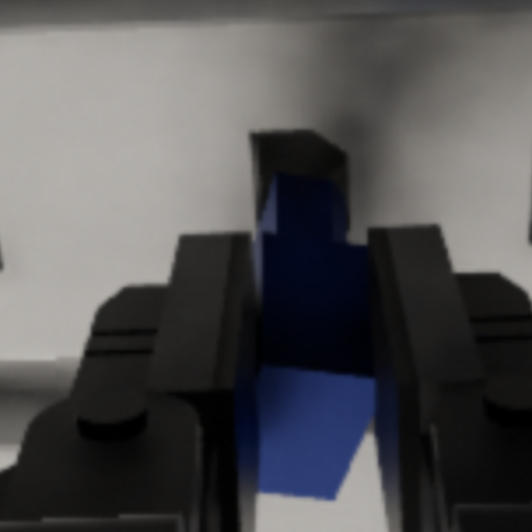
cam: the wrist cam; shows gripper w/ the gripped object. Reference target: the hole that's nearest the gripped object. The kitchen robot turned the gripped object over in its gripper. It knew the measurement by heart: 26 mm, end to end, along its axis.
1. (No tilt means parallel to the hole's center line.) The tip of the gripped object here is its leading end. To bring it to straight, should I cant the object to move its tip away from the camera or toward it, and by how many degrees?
Tip away from the camera, 4.5°
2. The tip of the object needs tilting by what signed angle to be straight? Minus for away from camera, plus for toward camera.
-4.5°
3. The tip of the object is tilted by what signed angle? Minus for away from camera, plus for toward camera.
+4.5°
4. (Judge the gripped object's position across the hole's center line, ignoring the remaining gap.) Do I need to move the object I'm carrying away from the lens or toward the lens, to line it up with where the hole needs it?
I need to move it toward the lens.
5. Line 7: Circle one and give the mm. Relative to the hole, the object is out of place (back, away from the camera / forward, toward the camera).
Back, away from the camera, 3.6 mm
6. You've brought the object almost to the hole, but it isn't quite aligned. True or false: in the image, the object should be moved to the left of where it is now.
False
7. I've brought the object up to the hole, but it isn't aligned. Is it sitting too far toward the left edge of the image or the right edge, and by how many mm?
The left edge, 0.6 mm
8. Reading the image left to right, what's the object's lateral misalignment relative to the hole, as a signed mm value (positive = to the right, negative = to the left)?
-0.6 mm
